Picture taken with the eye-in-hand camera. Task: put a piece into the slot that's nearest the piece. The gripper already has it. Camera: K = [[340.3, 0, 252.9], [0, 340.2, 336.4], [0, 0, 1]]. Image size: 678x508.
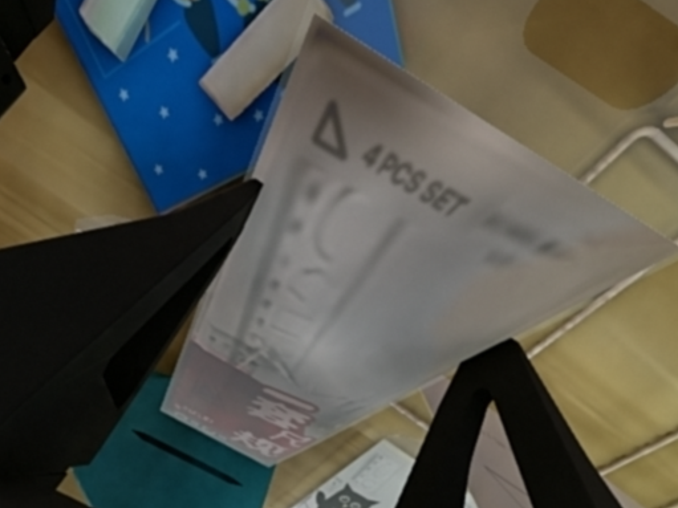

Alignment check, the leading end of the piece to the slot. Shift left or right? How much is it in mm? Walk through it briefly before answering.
Leading end at [215, 439], slot at [187, 458]
Gap along the axis ≈ 9.8 mm
Pushed straight in, it lands at [211, 443]
Its miss has a component of 22.6 px right
Scale that way ≈ 1.44 px/mm
Offset = 22.6 / 1.44 = 15.7 mm
Answer: Left, 15.7 mm
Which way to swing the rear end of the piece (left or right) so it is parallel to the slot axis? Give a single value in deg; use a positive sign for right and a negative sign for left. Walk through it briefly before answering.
Leading end at [215, 439]
50 mm back along its center line: [236, 417]
If it were straight, that would be at [237, 412]
The difference has a component of 1.2 px left
At about 1.7 px/mm, that's 1.2 / 1.7 = 0.7 mm
Its rear end leans asin(0.7 / 50) = 1° that way, so its leading end points right
Answer: +1
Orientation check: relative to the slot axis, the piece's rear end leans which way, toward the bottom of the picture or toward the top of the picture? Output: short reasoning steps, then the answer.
Leading end at [215, 439]
50 mm back along its center line: [236, 417]
If it were straight, that would be at [237, 412]
The difference has a component of 4.6 px toward the bottom of the picture
At about 1.69 px/mm, that's 4.6 / 1.69 = 2.7 mm
Its rear end leans asin(2.7 / 50) = 3° that way, so its leading end points toward the top of the picture
Answer: Down
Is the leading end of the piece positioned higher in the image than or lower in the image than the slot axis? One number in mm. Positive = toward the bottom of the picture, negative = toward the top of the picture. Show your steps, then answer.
Leading end at [215, 439], slot at [187, 458]
Gap along the axis ≈ 9.8 mm
Pushed straight in, it lands at [211, 443]
Its miss has a component of 17.4 px toward the top of the picture
Scale that way ≈ 1.48 px/mm
Offset = 17.4 / 1.48 = 11.8 mm
Answer: -11.8
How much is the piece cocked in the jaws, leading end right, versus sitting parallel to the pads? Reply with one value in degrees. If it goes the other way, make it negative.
+2
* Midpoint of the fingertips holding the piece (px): [376, 274]
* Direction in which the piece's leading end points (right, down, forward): [-0.33, 0.49, 0.81]
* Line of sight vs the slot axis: 17°
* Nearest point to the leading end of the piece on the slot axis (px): [190, 454]
